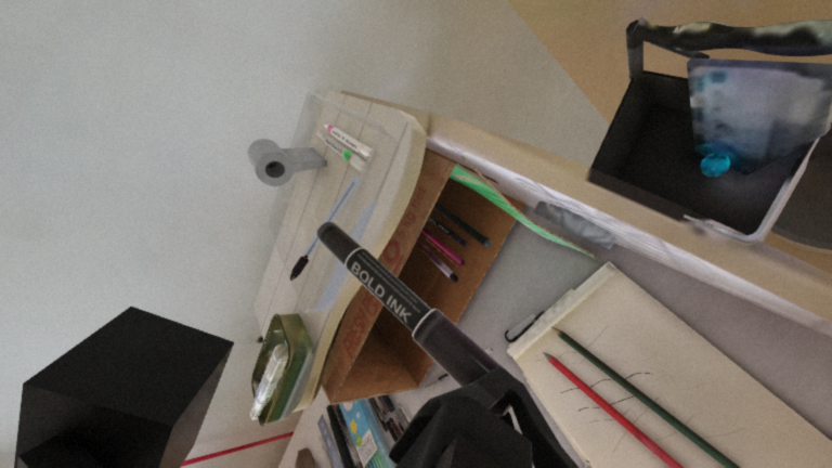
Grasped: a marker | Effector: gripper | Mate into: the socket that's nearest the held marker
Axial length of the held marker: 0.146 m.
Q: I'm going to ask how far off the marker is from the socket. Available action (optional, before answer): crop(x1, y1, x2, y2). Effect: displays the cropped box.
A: crop(220, 120, 400, 300)
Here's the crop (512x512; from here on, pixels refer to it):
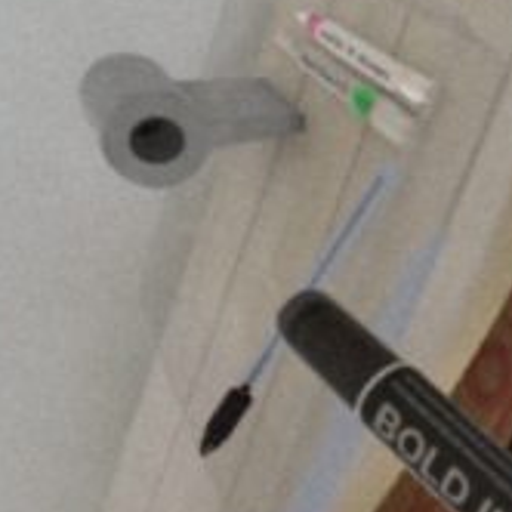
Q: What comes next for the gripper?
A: Tilt the marker's tail end 15° left and 13° up in the image, pivoting on its leading end. Move the marker 0.3 cm left and 0.8 cm down in the image. Then guide it straight in.
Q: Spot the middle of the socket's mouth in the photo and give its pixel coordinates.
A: [157, 141]
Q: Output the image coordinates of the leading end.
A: [298, 309]
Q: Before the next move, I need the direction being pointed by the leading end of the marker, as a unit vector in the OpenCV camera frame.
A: [-0.72, -0.56, 0.42]
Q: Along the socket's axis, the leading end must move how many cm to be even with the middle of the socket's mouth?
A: Hard to tell at this size: roughly 14.4 to 18 cm. A closer look would settle it.
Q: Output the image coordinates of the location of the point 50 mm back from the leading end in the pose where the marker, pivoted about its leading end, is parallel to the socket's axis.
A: [382, 426]
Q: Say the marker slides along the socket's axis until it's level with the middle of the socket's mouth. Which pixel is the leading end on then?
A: [161, 117]
